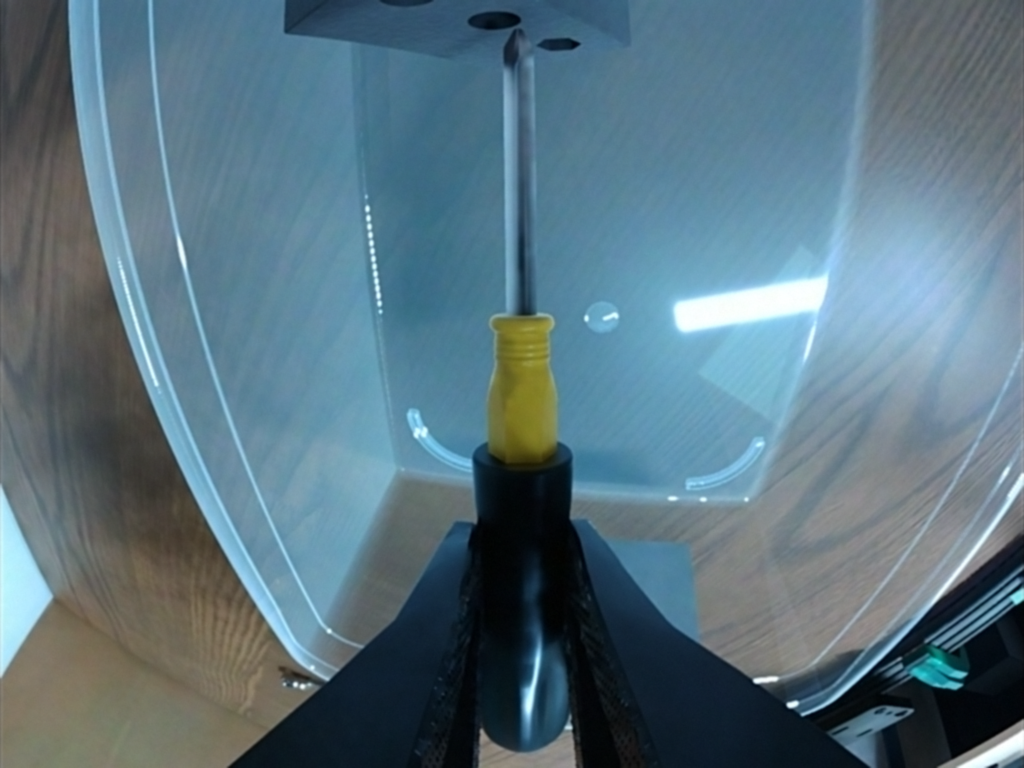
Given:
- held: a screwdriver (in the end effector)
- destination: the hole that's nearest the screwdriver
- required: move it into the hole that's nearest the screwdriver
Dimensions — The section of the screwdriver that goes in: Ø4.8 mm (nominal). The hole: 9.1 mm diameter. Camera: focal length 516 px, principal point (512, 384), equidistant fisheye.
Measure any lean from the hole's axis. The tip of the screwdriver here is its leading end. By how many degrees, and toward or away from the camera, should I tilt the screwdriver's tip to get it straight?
5 degrees, toward the camera.

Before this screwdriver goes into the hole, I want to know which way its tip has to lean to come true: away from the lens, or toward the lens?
Toward the lens

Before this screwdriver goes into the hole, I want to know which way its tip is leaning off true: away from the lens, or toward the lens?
Away from the lens

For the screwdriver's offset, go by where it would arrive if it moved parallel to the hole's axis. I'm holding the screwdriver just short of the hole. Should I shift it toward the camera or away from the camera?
I should shift it away from the camera.

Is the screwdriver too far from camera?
No

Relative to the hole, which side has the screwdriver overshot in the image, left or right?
Right
